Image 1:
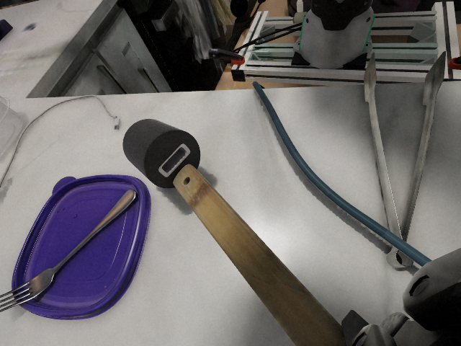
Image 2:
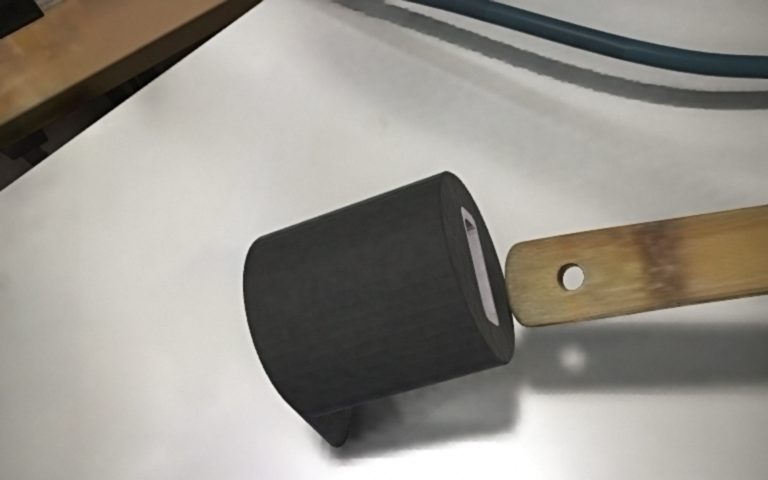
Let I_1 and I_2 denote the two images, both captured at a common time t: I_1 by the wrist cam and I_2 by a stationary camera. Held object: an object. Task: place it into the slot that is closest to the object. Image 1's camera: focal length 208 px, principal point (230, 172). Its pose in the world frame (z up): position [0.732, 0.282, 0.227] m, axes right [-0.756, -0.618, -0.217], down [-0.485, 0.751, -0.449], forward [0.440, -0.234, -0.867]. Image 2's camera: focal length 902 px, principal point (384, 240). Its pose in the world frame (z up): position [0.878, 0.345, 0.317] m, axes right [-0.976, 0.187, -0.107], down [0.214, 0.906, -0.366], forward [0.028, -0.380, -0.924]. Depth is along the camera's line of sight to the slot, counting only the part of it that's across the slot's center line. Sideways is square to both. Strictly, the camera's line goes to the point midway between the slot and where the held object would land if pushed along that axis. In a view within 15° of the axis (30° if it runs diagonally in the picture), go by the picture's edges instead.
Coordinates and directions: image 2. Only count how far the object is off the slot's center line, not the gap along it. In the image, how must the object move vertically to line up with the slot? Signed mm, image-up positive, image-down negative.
+8.4 mm

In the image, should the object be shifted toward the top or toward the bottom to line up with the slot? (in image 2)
Toward the top

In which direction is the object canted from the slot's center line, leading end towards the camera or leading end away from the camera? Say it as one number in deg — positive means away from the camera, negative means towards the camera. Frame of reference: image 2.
3

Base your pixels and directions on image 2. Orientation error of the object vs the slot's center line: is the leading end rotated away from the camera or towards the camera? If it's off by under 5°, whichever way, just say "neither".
neither

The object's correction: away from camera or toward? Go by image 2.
Toward the camera.

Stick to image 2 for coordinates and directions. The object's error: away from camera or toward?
Away from the camera.

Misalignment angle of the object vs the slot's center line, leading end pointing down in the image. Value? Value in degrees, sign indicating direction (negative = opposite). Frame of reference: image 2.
-8

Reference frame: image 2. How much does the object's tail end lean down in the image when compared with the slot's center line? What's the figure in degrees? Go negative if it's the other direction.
8

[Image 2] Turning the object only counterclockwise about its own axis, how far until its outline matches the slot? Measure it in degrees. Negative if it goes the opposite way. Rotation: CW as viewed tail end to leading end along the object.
-10
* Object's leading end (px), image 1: (181, 173)
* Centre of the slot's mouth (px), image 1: (174, 160)
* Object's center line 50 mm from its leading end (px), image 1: (205, 201)
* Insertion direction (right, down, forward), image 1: [-0.65, -0.34, 0.68]
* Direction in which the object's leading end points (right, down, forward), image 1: [-0.55, -0.45, 0.71]
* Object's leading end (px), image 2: (507, 288)
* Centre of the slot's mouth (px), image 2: (479, 265)
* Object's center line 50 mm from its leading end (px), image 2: (686, 262)
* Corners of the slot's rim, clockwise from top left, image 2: (463, 216), (475, 227), (496, 315), (484, 306)
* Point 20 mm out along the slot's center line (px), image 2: (547, 244)
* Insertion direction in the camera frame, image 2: [-0.90, 0.30, 0.31]
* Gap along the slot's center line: 3.3 mm
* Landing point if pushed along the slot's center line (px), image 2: (496, 291)
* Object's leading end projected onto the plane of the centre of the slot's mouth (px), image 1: (179, 172)

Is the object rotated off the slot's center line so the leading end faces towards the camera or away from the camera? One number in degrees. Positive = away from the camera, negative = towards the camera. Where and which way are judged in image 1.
1
